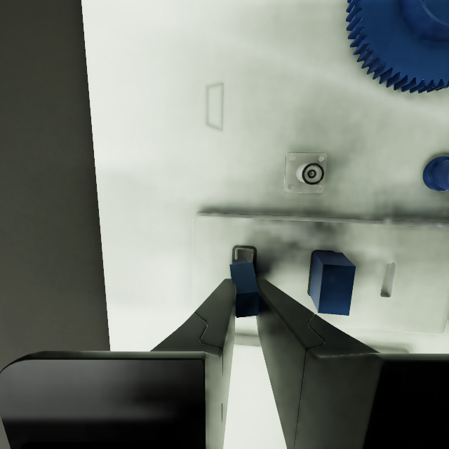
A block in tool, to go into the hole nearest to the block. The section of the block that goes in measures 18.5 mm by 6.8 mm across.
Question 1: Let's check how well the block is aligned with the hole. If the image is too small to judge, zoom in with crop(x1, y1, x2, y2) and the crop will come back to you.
crop(170, 220, 280, 330)
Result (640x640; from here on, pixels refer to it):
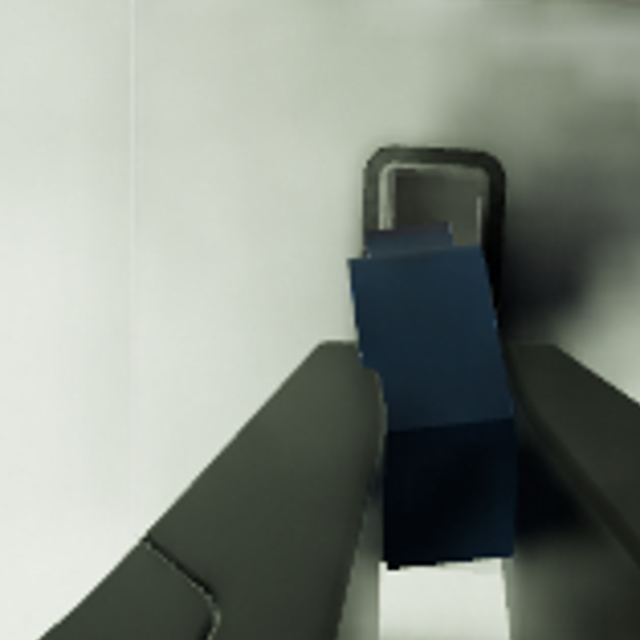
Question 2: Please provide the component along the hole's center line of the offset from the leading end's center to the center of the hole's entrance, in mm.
1.0 mm
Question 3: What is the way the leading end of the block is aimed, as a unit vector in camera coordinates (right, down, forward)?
[-0.01, -0.20, 0.98]
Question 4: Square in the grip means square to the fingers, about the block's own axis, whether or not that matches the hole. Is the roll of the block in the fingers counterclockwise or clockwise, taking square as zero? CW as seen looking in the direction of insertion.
Counterclockwise
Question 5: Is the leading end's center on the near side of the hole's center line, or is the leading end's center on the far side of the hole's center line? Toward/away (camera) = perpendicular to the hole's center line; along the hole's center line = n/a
Far side
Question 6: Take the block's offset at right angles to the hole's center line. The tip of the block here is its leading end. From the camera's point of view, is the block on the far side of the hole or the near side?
The far side
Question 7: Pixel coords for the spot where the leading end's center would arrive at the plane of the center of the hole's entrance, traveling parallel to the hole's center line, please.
(419, 329)
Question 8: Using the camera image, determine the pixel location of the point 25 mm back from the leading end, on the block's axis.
(448, 490)
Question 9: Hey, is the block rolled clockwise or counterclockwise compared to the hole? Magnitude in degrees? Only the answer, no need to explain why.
Counterclockwise, 8 deg
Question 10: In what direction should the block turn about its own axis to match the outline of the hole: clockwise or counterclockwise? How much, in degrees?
Clockwise, 8 deg
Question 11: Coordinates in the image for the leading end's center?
(418, 334)
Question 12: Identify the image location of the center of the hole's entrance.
(429, 286)
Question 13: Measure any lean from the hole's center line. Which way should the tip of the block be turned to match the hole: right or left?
Right
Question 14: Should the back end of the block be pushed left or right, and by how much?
Left, 7°
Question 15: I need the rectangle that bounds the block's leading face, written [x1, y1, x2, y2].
[364, 220, 471, 445]
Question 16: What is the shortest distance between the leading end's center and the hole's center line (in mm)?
3.8 mm
